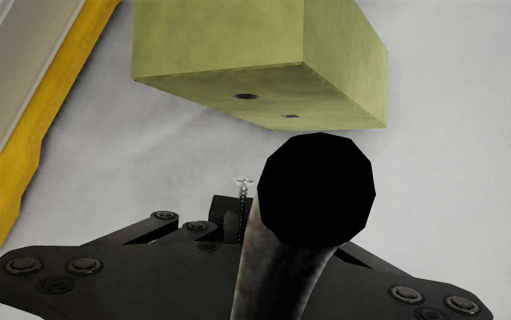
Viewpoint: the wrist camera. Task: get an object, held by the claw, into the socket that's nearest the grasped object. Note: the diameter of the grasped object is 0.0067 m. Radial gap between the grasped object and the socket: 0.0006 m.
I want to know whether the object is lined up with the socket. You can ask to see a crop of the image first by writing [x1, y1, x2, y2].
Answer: [160, 60, 360, 260]
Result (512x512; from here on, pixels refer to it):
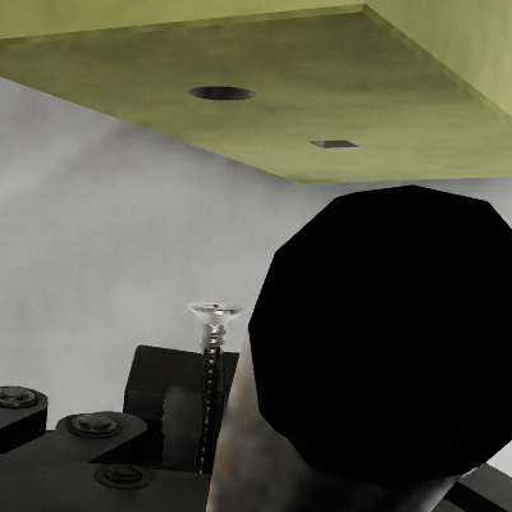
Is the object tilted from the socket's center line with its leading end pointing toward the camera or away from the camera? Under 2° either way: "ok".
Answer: Toward
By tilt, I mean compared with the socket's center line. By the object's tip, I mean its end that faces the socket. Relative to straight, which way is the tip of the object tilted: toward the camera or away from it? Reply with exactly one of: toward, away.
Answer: toward
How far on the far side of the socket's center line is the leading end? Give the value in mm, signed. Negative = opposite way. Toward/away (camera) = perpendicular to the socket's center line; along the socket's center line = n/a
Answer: -2.2
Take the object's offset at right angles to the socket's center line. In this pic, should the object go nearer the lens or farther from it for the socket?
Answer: Farther
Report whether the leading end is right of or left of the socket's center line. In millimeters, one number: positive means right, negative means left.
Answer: 0.1
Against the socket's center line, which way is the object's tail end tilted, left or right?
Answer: Left
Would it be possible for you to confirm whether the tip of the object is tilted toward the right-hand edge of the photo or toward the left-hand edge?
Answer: It is tilted toward the right-hand edge.
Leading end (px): (215, 305)
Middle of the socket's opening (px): (222, 93)
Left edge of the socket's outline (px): (190, 92)
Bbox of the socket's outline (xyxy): [190, 86, 253, 100]
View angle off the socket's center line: 78°
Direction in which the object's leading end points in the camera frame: [0.10, -0.99, -0.09]
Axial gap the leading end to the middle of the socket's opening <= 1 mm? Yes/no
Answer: No
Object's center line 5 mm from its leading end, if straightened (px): (214, 346)
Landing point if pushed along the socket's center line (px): (223, 90)
